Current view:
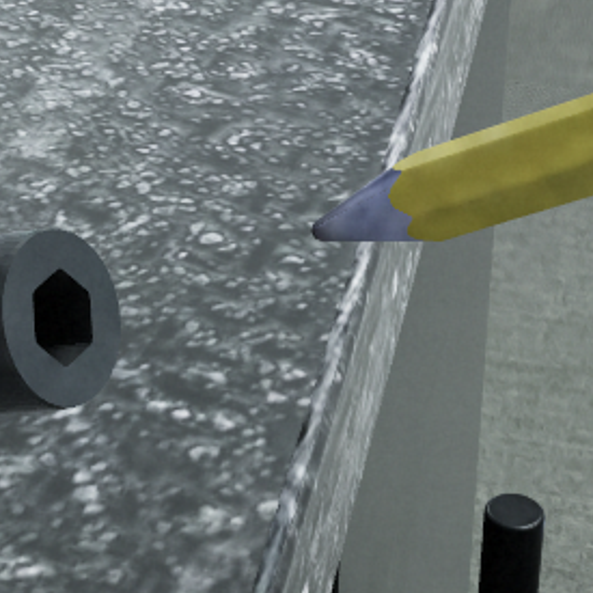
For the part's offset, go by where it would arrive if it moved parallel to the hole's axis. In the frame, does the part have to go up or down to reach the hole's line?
It has to go down in the frame.
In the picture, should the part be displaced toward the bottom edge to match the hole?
Yes
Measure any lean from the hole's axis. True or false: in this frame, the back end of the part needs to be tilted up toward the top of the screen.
False
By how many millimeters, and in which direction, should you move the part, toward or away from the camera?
4 mm toward the camera
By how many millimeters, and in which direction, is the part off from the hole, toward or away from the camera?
4 mm away from the camera
